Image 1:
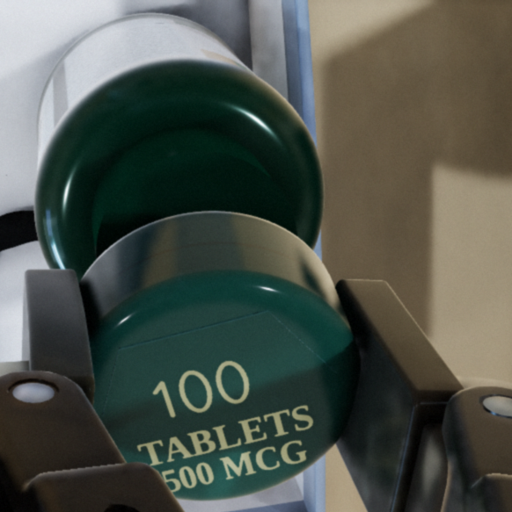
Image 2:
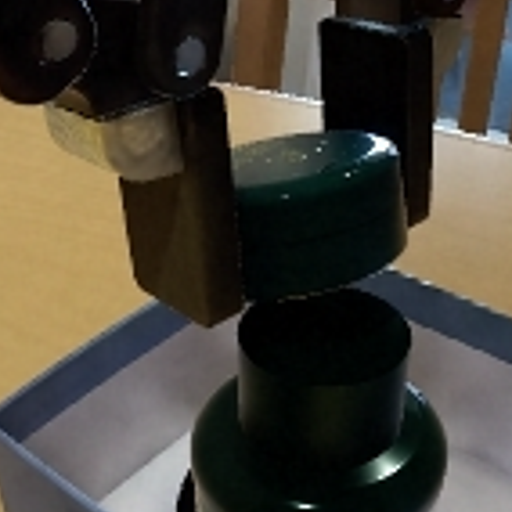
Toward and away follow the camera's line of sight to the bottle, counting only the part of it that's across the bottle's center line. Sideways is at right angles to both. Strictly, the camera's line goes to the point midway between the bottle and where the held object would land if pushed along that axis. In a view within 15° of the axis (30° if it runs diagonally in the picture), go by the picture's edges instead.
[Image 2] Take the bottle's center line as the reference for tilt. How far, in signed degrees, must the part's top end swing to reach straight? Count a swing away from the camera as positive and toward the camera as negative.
-10°
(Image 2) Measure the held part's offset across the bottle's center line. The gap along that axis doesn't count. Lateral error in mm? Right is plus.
-5 mm
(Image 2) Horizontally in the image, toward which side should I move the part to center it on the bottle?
The right.
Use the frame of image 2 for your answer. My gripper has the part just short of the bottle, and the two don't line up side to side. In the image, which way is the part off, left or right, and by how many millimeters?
Left, 5 mm
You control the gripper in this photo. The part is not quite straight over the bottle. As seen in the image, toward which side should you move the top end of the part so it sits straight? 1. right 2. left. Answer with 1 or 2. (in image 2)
1
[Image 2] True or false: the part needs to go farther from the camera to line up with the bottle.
False
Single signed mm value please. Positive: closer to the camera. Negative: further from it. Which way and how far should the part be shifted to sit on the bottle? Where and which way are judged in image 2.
6
